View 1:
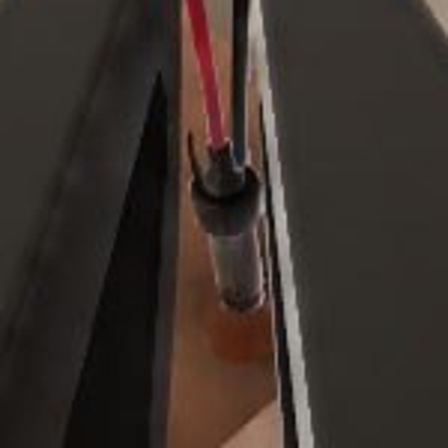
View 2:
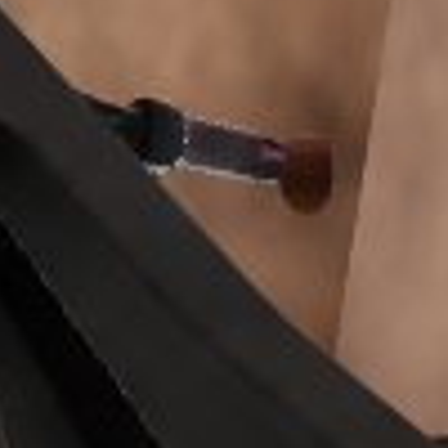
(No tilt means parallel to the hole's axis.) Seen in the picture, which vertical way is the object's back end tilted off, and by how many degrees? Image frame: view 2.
Up, 10°
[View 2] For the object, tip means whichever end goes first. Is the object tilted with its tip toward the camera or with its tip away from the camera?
It's tilted 6° with its tip toward the camera.
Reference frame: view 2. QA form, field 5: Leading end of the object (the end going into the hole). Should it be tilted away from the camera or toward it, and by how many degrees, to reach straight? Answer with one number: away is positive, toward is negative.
6°
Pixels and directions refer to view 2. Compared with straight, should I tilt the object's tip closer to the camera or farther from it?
Farther from the camera.
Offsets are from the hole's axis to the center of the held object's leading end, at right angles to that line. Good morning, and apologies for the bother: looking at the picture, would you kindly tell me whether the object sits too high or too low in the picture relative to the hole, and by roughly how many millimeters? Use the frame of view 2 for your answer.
Too high, by 1 mm
